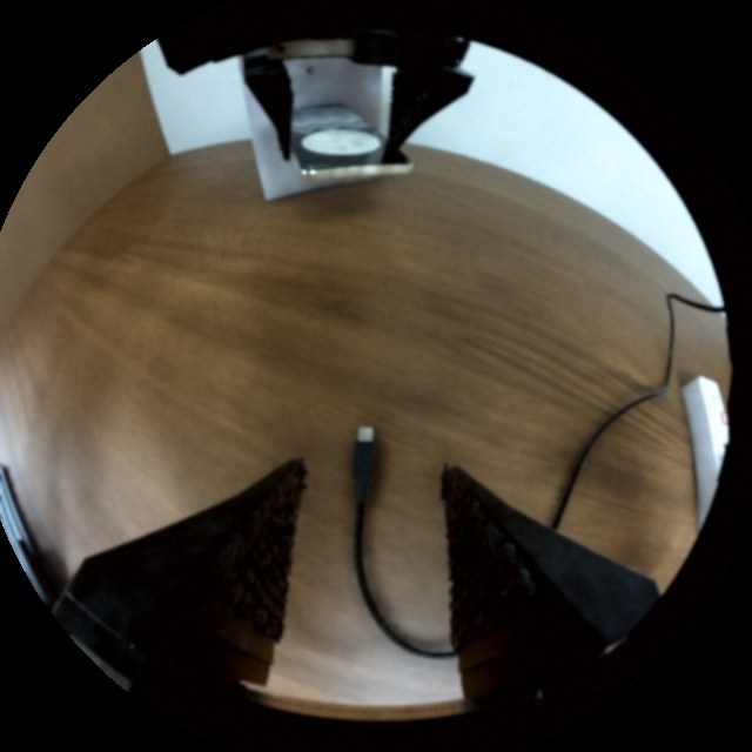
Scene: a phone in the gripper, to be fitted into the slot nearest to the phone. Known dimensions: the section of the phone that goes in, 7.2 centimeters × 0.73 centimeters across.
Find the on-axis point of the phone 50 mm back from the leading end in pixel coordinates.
[321, 121]
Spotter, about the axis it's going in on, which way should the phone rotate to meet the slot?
Counterclockwise
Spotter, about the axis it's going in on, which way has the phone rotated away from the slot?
Clockwise
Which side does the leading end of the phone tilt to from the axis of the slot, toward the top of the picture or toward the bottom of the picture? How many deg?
up, 6°
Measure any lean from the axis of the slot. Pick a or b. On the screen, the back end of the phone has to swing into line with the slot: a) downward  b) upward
b
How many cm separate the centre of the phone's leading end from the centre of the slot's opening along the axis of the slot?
Hard to tell from nearly end-on: roughly 0.00 to 0.70 cm. A look from the side would settle it.
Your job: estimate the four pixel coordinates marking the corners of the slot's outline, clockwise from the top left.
[277, 113], [348, 103], [348, 110], [278, 120]
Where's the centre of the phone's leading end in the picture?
[311, 110]
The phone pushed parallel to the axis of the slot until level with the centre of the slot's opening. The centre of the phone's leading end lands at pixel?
[311, 110]
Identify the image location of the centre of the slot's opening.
[313, 110]
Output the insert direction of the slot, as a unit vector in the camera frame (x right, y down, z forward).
[-0.35, -0.85, 0.40]
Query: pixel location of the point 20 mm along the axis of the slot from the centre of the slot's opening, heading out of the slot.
[317, 112]
